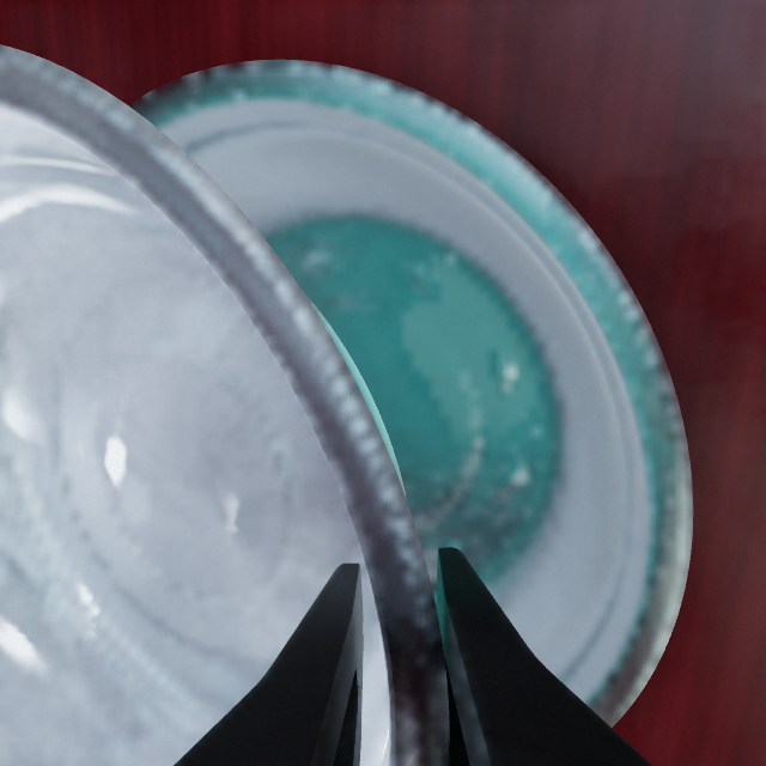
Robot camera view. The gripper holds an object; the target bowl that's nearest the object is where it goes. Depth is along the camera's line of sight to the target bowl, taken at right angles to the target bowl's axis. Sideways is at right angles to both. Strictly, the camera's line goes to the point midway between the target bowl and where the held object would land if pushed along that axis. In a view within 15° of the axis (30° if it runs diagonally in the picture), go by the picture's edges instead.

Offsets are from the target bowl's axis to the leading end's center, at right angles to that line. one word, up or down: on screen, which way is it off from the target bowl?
up

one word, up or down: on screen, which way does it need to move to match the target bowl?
down

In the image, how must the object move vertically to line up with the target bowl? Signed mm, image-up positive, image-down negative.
-11.2 mm

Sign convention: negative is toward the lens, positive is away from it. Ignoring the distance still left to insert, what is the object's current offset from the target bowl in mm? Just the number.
11.4

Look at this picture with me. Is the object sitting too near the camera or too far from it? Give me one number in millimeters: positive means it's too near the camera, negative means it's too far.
-11.4 mm

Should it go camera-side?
Yes.

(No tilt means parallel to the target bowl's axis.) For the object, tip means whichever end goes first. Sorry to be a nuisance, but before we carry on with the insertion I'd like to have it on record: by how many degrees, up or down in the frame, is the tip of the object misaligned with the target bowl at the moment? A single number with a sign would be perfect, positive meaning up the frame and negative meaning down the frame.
-3°

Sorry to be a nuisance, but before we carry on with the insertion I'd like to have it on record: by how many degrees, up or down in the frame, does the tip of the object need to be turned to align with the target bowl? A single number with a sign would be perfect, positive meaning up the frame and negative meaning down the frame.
+3°

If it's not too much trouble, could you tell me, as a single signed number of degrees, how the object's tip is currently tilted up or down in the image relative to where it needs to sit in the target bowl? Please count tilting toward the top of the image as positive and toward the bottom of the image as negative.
-3°

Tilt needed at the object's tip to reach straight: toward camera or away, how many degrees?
Away, 2°

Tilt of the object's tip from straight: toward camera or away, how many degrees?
Toward, 2°
